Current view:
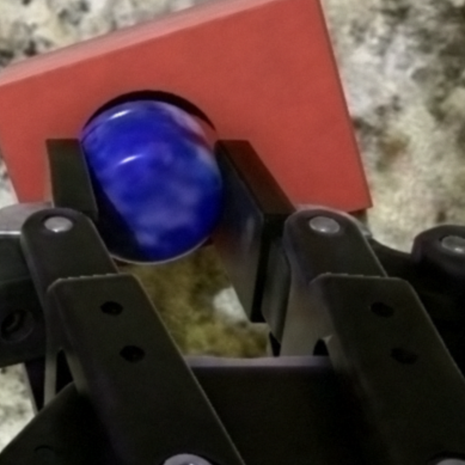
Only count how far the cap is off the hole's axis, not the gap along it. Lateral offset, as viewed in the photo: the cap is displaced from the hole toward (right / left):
Left
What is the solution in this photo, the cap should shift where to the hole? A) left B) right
B
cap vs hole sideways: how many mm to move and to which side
1.9 mm, right
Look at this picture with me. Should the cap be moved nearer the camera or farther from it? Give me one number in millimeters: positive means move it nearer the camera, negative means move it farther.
-3.0 mm
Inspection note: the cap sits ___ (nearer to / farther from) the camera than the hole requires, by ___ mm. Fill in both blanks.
Nearer to, 3.0 mm
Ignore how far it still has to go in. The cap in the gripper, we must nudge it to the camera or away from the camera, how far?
Away from the camera, 3.0 mm.
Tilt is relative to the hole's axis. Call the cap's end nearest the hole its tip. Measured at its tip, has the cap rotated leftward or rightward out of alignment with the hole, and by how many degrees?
Leftward, 12°
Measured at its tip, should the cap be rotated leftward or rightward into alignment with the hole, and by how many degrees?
Rightward, 12°
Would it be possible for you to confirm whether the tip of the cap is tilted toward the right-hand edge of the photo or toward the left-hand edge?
It is tilted toward the left-hand edge.
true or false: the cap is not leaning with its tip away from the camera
true
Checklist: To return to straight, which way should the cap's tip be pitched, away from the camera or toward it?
The tip should be pitched 14° away from the camera.
